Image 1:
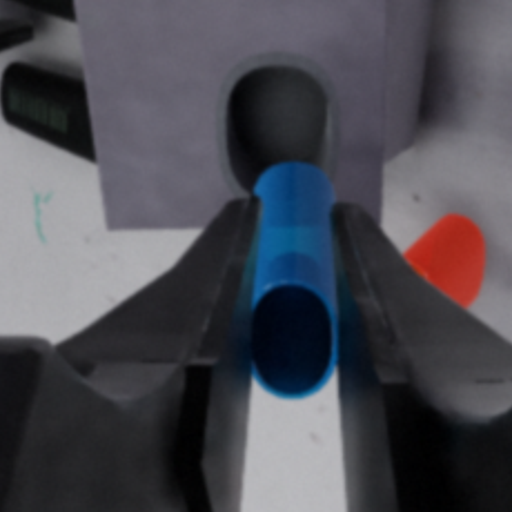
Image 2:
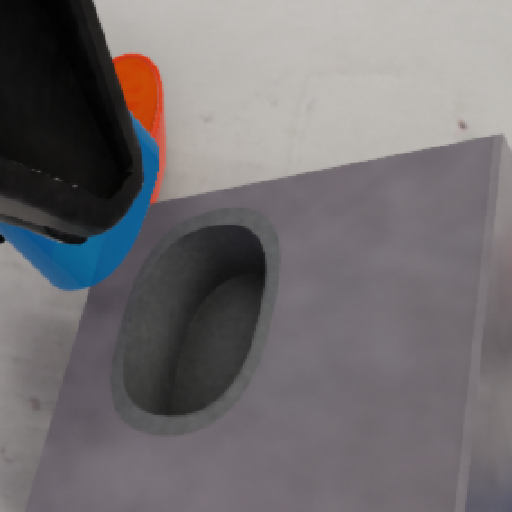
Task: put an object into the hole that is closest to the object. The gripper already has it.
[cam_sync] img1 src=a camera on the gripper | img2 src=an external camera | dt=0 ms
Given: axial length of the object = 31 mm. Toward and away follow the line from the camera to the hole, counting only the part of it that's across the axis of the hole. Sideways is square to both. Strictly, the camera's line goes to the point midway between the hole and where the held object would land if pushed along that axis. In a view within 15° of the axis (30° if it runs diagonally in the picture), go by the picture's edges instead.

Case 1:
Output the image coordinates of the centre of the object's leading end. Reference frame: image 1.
(294, 220)

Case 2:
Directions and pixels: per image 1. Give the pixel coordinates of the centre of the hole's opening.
(278, 135)

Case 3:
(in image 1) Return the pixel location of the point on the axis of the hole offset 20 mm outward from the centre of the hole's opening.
(276, 189)

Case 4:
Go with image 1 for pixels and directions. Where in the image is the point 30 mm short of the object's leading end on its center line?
(291, 339)

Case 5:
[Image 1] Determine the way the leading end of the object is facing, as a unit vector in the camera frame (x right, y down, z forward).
[-0.01, -0.47, 0.88]

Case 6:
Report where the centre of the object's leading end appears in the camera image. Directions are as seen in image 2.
(102, 210)

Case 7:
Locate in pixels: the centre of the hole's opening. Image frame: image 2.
(191, 316)

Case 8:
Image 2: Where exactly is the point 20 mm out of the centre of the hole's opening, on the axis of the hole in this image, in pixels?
(118, 248)

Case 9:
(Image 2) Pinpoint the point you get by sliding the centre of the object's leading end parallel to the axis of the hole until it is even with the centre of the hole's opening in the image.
(181, 285)

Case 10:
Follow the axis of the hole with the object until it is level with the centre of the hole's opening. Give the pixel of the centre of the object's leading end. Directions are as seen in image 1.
(294, 158)

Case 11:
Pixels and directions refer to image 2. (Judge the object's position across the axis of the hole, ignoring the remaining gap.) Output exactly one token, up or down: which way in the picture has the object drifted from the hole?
up

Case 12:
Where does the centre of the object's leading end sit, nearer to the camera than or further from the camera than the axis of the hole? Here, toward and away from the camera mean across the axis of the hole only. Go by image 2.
Further

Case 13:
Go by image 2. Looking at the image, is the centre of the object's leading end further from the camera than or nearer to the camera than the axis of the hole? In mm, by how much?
Further, 6.2 mm

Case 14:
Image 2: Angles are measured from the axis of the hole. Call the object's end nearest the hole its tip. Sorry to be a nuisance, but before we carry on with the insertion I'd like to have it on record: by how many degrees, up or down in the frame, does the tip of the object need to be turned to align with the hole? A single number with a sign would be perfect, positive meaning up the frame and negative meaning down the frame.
+2.3°

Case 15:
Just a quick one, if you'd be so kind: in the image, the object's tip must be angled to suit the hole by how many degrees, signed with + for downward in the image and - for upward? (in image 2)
-2.3°
